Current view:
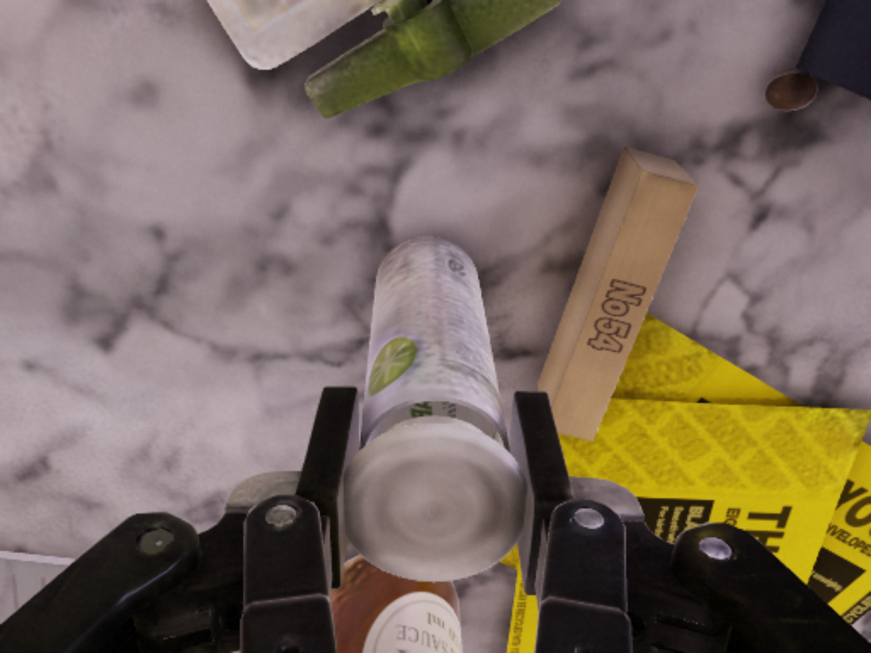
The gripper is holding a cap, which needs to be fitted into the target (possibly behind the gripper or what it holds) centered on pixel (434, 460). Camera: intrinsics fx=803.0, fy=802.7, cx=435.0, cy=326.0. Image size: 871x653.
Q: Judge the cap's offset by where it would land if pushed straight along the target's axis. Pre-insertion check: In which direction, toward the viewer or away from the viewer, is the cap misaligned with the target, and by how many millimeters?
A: Away from the viewer, 2 mm
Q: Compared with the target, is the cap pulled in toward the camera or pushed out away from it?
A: Pushed out
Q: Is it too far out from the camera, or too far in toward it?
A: Too far out from the camera, 2 mm.
